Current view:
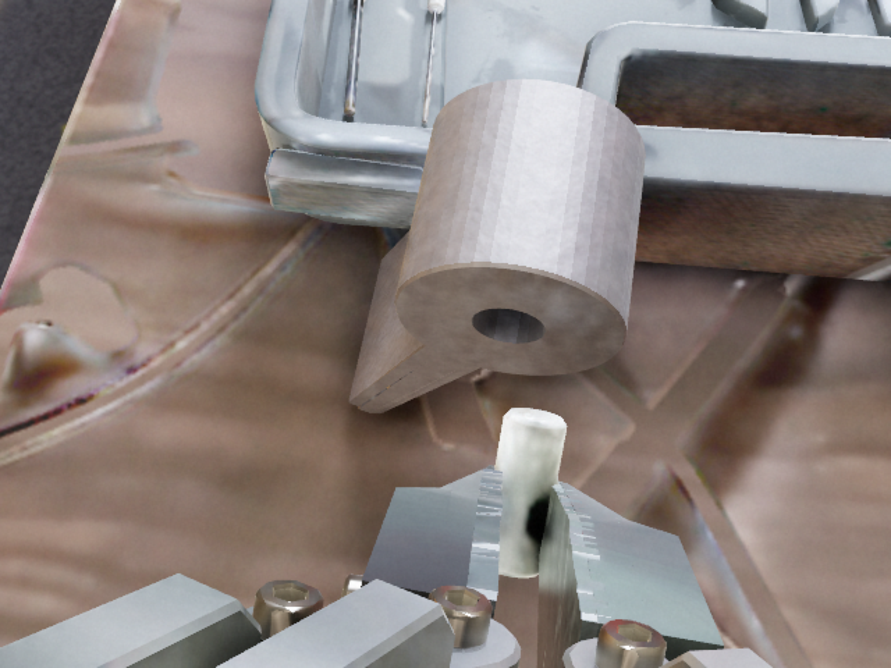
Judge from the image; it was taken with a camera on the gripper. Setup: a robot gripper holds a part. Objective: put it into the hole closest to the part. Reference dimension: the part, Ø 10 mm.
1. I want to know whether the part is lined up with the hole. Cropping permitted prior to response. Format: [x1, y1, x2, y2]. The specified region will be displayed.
[290, 190, 700, 600]
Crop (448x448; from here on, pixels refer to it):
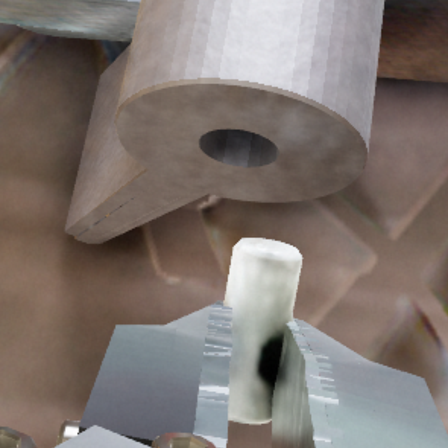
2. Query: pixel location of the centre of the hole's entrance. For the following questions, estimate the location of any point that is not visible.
(238, 148)
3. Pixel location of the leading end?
(269, 245)
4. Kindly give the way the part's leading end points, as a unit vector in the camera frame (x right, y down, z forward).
[0.16, -0.98, -0.15]
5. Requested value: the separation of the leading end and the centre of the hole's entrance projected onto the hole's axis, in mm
16.3
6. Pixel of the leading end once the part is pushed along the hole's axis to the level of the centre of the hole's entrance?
(285, 134)
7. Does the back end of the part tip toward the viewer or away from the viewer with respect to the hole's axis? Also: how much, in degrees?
34 deg away
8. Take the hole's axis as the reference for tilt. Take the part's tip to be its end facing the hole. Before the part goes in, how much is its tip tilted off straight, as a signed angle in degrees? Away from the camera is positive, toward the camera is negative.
-34°
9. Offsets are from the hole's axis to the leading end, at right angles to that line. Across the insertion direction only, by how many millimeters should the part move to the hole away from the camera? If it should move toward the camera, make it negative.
+6.4 mm
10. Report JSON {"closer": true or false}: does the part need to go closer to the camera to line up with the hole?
{"closer": false}
